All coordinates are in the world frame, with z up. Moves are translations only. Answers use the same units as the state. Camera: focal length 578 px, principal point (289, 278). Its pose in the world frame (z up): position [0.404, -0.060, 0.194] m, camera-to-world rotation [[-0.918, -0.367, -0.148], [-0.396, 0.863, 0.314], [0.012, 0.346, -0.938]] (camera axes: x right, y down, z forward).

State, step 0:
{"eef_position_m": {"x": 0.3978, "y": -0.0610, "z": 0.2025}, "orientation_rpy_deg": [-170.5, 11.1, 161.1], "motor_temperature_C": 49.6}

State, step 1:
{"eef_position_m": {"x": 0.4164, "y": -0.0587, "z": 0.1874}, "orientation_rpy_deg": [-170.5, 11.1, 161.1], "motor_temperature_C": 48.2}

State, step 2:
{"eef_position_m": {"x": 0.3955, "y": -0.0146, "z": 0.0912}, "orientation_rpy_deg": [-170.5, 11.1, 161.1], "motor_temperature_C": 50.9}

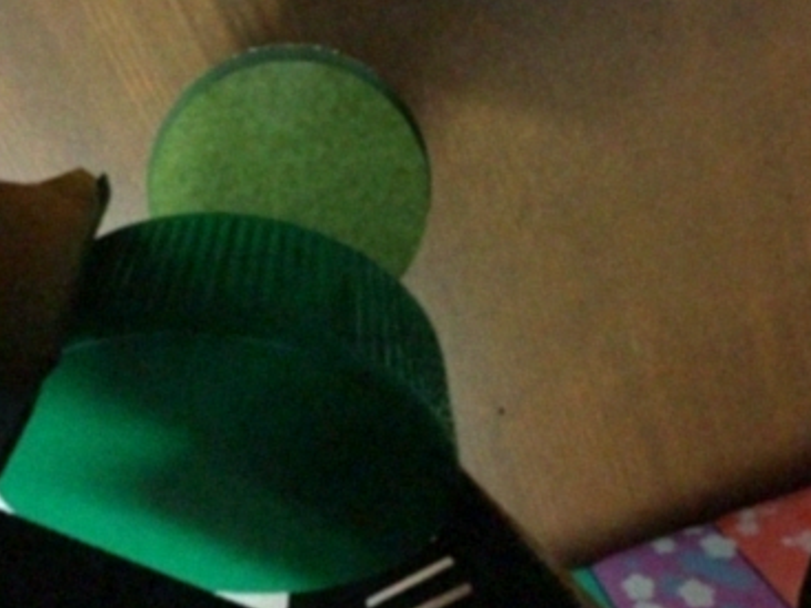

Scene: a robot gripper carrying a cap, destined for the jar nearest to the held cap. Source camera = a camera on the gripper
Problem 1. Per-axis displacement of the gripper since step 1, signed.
{"x": -0.0209, "y": 0.0441, "z": -0.0962}
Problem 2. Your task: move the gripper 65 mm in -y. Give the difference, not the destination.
{"x": 0.0000, "y": -0.0650, "z": 0.0000}
